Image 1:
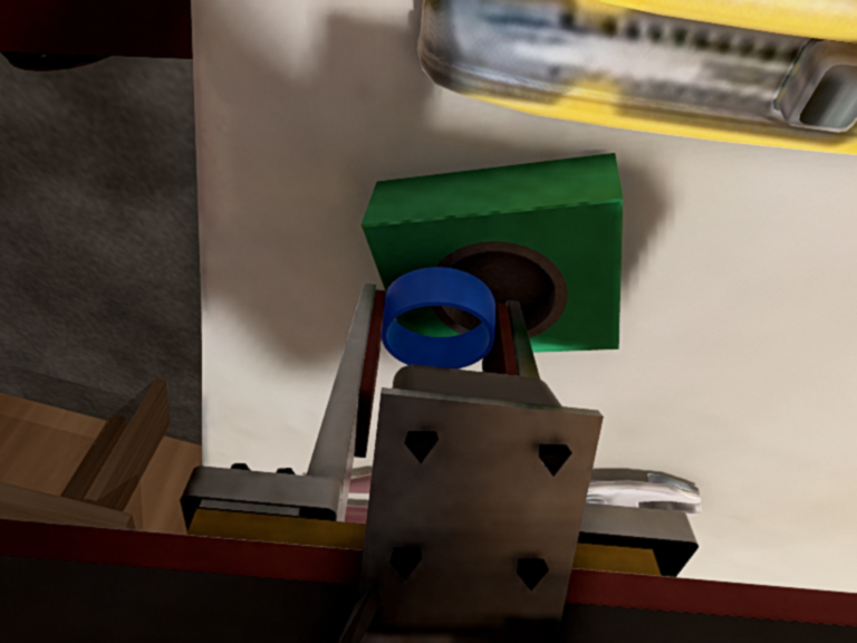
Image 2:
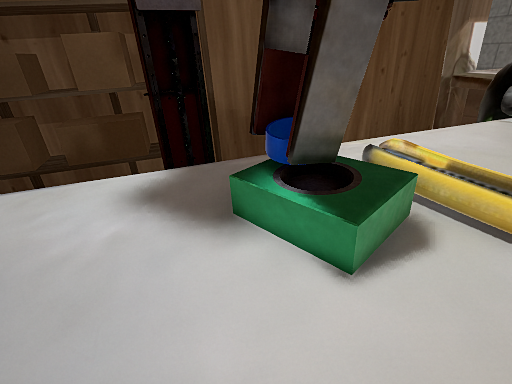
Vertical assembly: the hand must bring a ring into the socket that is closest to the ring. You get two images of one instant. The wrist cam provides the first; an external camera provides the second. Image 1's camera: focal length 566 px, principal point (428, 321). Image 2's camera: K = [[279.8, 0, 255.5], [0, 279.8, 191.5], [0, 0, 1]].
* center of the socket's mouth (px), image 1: (496, 296)
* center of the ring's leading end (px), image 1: (438, 306)
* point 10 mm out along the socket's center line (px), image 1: (494, 320)
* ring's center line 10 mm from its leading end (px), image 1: (437, 333)
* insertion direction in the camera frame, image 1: [0.14, -0.72, 0.68]
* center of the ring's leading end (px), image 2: (297, 149)
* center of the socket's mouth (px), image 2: (316, 174)
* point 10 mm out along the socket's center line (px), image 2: (316, 155)
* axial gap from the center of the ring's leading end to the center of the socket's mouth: 8.2 mm
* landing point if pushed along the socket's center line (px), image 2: (297, 164)
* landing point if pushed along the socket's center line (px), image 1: (442, 287)
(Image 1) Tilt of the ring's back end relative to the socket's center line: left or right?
right
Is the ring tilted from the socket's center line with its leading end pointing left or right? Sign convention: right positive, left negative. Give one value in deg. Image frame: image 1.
-6
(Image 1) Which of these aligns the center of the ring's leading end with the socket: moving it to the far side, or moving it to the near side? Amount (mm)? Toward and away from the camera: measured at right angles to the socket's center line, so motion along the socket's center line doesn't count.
1.1 mm to the far side
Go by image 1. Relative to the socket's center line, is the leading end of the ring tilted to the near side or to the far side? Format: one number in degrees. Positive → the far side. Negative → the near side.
-4
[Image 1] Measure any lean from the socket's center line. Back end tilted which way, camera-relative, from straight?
Away from the camera.
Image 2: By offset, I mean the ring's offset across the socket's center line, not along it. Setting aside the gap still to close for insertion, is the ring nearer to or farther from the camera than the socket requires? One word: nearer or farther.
farther
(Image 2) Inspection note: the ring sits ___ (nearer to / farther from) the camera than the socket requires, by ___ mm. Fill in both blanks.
Farther from, 13.6 mm
